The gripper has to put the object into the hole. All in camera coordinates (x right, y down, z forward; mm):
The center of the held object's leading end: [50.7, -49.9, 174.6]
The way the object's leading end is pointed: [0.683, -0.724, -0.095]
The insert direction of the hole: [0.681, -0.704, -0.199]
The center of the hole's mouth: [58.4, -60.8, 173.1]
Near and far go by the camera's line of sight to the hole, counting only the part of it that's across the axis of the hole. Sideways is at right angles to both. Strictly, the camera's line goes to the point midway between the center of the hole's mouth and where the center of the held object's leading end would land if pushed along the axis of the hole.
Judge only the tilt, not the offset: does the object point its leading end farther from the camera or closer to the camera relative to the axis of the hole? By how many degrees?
6.1° farther
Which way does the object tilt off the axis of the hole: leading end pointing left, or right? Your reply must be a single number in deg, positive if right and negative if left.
-0.7
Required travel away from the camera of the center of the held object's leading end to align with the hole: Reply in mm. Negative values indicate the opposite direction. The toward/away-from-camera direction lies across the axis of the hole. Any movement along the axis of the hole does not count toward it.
+1.1
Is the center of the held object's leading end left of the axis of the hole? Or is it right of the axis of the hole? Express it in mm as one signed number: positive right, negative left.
+2.1
